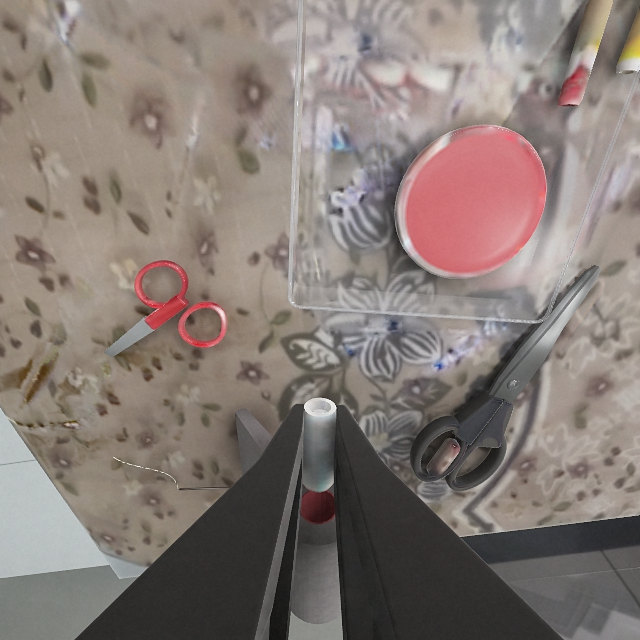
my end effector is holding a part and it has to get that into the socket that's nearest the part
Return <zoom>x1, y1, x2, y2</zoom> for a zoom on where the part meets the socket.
<zoom>220, 380, 400, 560</zoom>
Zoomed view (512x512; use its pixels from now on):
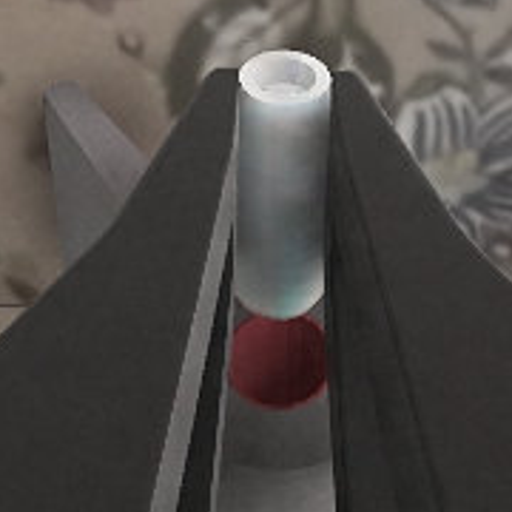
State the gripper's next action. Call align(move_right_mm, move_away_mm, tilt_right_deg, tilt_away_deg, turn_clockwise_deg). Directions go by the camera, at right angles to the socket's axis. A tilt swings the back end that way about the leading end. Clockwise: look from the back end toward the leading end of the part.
align(0.2, -3.9, -1, -3, 0)
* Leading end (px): [277, 286]
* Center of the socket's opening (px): [279, 356]
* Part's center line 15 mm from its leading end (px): [281, 180]
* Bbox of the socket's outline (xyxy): [227, 312, 331, 405]
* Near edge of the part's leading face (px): [277, 327]
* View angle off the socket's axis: 37°
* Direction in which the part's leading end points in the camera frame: [-0.03, 0.93, 0.37]
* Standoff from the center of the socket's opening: 6.4 mm
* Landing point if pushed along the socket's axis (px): [277, 326]
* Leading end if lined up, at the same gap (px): [279, 316]
